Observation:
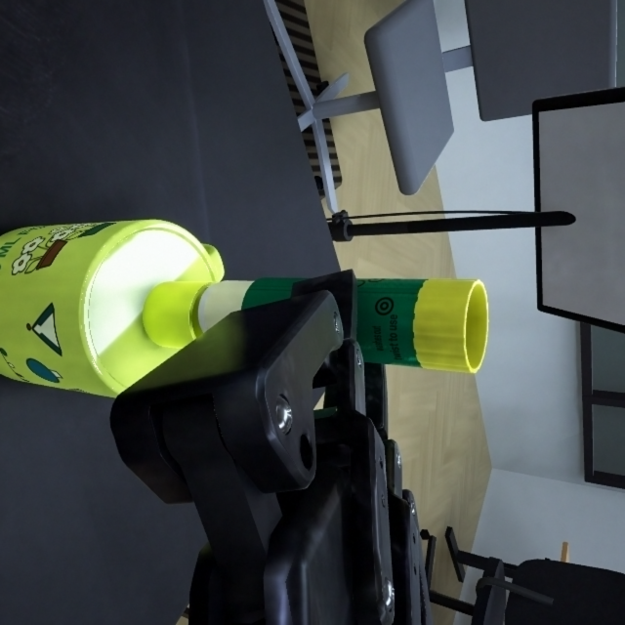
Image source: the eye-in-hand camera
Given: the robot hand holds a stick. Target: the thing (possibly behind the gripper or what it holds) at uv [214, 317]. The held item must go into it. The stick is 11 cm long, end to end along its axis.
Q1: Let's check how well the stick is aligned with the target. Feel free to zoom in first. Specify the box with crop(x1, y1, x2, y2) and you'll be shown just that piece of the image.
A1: crop(130, 150, 430, 450)
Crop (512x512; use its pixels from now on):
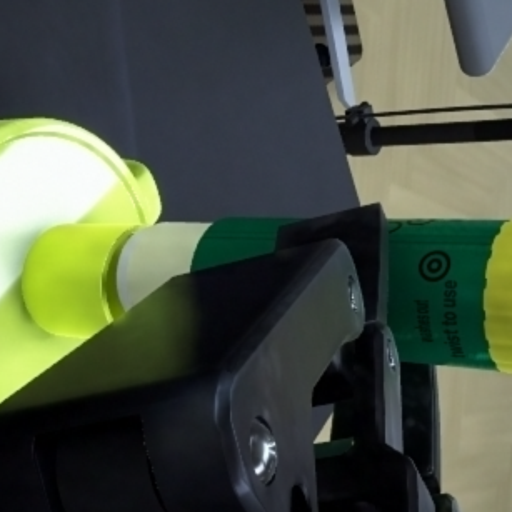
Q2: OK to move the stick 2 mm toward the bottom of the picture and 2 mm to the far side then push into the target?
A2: Yes. It's already straight, so go ahead.
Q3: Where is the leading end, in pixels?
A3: (149, 276)
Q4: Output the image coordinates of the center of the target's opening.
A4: (144, 284)
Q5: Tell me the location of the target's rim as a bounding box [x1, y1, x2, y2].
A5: [105, 230, 179, 338]
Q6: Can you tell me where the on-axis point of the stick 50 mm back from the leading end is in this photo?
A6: (320, 285)
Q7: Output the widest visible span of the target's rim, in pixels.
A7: 109 px
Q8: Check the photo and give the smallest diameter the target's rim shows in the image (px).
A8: 74 px
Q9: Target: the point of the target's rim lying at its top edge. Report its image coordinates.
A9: (147, 229)
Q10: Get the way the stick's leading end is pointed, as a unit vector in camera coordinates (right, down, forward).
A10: [-0.85, -0.04, 0.52]
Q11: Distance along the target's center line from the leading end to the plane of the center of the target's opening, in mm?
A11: 3 mm
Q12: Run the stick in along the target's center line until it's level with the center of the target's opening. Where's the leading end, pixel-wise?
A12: (140, 275)
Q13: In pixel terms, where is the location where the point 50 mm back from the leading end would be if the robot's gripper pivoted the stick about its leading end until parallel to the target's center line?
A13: (319, 284)
